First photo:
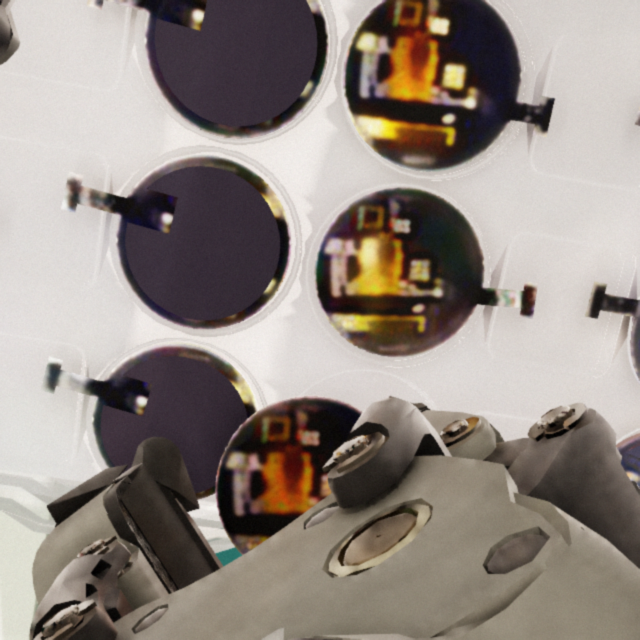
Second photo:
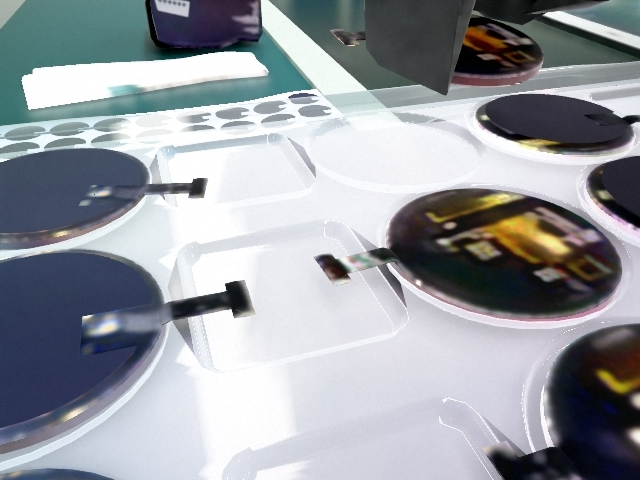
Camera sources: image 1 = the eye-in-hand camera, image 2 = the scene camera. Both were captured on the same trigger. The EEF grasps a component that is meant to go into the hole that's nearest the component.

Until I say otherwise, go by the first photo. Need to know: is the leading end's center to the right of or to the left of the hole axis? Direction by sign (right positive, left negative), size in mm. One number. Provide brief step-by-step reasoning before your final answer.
Leading end at (309, 487), hole at (361, 454)
Gap along the axis ≈ 23.9 mm
Pushed straight in, it lands at (307, 451)
Its miss has a component of 52.5 px left
Scale that way ≈ 3.58 px/mm
Offset = 52.5 / 3.58 = 14.7 mm
Answer: -14.7

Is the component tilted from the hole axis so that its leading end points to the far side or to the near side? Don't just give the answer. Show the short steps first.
Leading end at (309, 487)
10 mm back along its center line: (310, 499)
If it were straight, that would be at (310, 505)
The difference has a component of 6.0 px to the near side
At about 4.01 px/mm, that's 6.0 / 4.01 = 1.5 mm
Its rear end leans asin(1.5 / 10) = 9° that way, so its leading end points to the far side
Answer: far side

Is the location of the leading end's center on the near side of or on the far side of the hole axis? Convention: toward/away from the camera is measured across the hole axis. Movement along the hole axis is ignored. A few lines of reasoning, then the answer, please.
The first photo: leading end at (309, 487), hole at (361, 454)
The second photo: leading end at (451, 49), hole at (394, 143)
Let g be the gap along the axis, d the offset away from the first photo's camera, and s the offset to the right in the first photo
s ≈ -14.7 mm
In the first photo it looks 4.5 mm out along the axis: 0.38 g + 0.92 d + 0.09 s = 4.5
In the second photo it looks 25.1 mm out along the axis: 0.92 g + 0.28 d - 0.28 s = 25.1
Solving: g = 23.9 mm, d = -3.5 mm
Answer: near side
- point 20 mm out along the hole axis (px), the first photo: (369, 484)
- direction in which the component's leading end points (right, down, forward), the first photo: [-0.02, -0.04, 1.00]
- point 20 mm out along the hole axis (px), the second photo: (400, 71)
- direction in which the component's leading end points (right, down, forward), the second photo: [-0.09, 0.76, 0.65]
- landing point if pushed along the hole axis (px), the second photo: (440, 135)
